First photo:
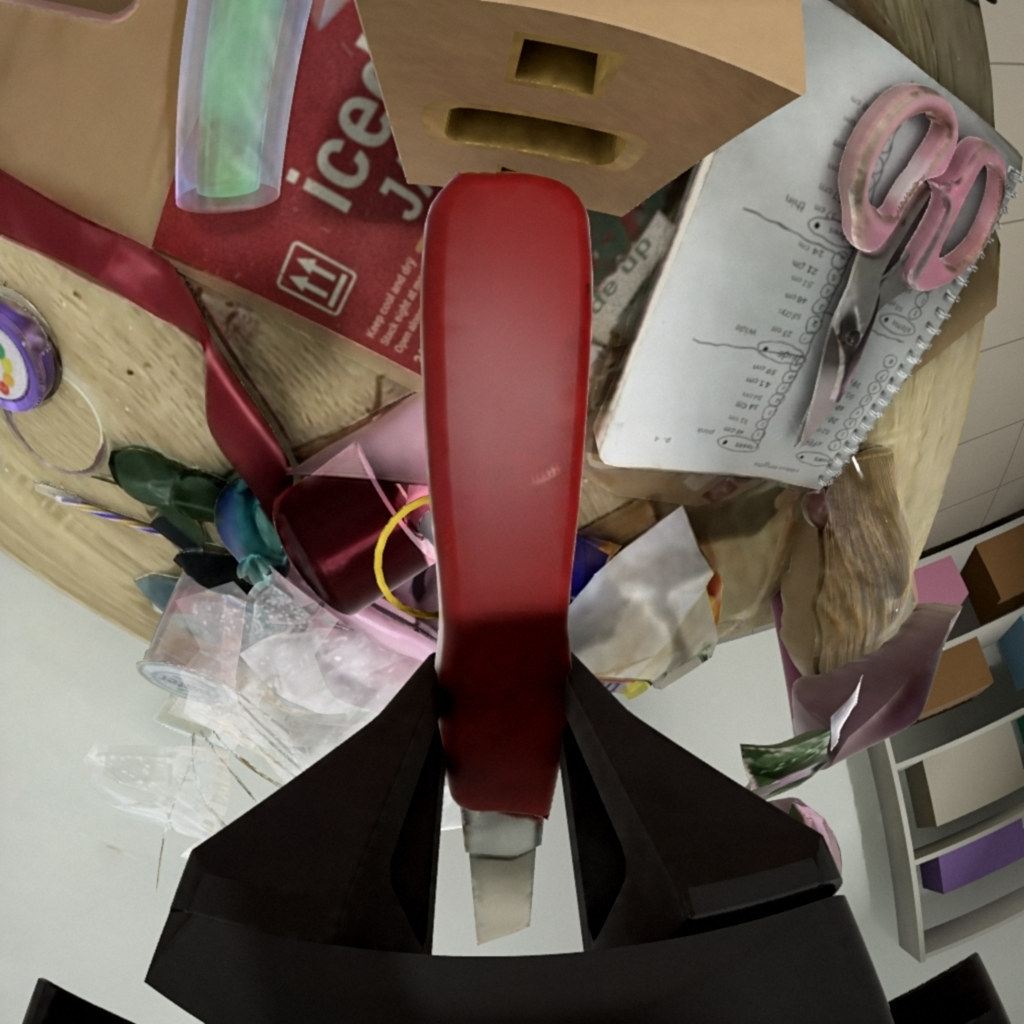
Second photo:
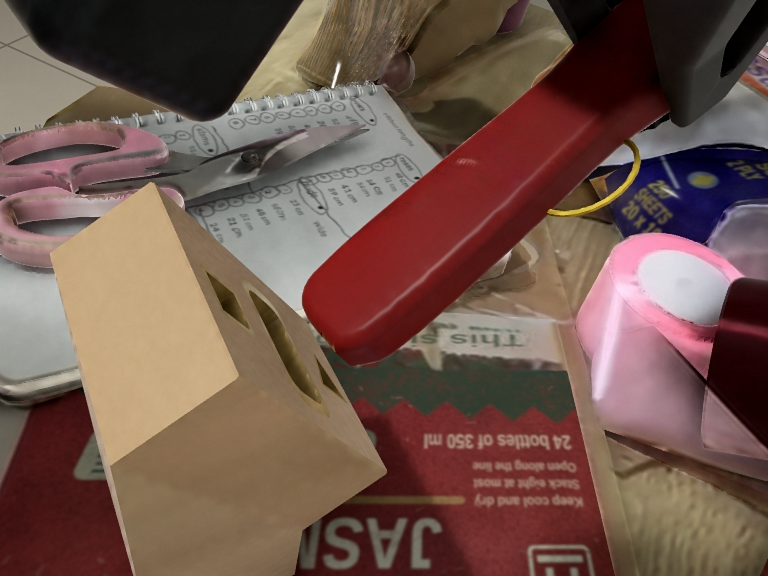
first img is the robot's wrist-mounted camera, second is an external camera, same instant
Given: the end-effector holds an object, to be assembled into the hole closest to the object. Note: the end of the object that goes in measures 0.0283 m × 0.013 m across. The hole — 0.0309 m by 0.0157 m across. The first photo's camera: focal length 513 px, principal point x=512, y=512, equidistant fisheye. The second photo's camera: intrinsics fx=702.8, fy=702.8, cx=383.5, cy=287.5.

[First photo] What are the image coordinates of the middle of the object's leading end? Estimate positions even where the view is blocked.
x=506, y=178
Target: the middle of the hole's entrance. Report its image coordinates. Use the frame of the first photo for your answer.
x=533, y=136
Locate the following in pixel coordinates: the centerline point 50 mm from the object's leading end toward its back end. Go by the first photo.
x=503, y=461
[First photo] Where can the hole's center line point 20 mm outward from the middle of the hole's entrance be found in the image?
x=518, y=239
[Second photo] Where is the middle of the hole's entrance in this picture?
x=284, y=345
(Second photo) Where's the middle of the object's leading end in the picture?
x=323, y=337
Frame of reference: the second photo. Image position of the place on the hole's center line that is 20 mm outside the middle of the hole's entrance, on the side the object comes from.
x=355, y=297
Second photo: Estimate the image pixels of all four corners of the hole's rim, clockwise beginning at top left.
x=244, y=284, x=275, y=311, x=325, y=408, x=295, y=386
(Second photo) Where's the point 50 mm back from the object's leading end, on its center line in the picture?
x=485, y=194
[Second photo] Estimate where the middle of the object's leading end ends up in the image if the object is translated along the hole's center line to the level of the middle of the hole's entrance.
x=292, y=358
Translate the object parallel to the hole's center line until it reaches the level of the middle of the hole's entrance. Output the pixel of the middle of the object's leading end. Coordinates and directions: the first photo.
x=513, y=135
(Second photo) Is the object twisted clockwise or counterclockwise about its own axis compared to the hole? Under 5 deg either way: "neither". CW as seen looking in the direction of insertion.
Clockwise
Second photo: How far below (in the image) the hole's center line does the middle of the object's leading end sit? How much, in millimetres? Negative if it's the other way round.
3.5
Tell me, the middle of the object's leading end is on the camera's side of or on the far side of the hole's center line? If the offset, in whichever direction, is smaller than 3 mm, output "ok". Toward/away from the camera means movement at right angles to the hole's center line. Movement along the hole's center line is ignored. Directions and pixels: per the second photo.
ok
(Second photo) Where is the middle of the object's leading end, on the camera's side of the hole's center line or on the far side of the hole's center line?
Camera's side
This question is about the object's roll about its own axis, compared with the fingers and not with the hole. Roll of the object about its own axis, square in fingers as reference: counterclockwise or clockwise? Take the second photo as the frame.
Clockwise
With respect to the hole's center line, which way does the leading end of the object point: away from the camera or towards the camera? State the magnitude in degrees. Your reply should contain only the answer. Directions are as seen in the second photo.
Towards, 2.8 deg
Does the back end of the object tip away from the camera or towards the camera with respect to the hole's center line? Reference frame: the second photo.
Away
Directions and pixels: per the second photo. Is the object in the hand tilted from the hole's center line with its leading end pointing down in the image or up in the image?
Down
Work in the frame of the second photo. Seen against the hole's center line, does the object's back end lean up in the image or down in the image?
Up
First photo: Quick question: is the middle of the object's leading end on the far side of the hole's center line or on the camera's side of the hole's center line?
Far side
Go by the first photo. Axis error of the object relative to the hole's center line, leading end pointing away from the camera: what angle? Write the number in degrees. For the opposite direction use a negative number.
0.9
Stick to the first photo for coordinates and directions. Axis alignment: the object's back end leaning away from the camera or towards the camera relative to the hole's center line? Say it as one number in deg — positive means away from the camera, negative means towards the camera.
-0.9
